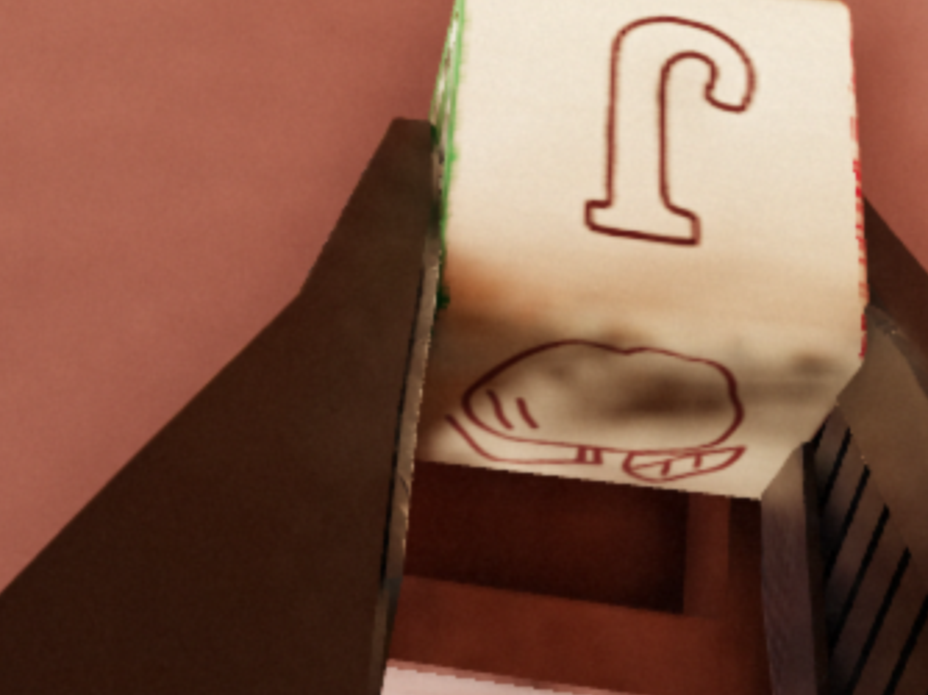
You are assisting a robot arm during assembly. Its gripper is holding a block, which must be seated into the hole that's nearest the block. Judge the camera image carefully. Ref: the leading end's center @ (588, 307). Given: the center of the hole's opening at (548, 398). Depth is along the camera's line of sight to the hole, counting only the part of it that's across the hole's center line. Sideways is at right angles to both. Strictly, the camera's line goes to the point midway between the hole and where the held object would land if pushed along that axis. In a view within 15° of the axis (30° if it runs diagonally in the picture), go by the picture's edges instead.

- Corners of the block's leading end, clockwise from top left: (424, 127), (761, 170), (770, 507), (391, 463)
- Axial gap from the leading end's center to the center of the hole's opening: 4 mm
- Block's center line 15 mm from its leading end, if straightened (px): (619, 241)
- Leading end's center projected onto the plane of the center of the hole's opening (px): (581, 322)
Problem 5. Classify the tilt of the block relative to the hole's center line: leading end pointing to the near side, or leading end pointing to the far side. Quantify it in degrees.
5° to the near side
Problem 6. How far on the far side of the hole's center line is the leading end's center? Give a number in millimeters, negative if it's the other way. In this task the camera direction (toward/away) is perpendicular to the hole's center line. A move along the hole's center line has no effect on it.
7
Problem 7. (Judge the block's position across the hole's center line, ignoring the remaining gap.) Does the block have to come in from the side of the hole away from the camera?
Yes
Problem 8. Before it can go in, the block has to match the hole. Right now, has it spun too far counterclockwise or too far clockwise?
counterclockwise
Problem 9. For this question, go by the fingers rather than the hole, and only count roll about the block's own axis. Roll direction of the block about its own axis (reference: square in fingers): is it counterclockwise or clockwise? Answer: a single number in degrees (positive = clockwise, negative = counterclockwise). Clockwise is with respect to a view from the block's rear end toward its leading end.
-1
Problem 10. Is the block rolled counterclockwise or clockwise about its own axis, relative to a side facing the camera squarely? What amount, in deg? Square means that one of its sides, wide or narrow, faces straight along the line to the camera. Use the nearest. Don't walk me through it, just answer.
19° counterclockwise
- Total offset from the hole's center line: 7 mm
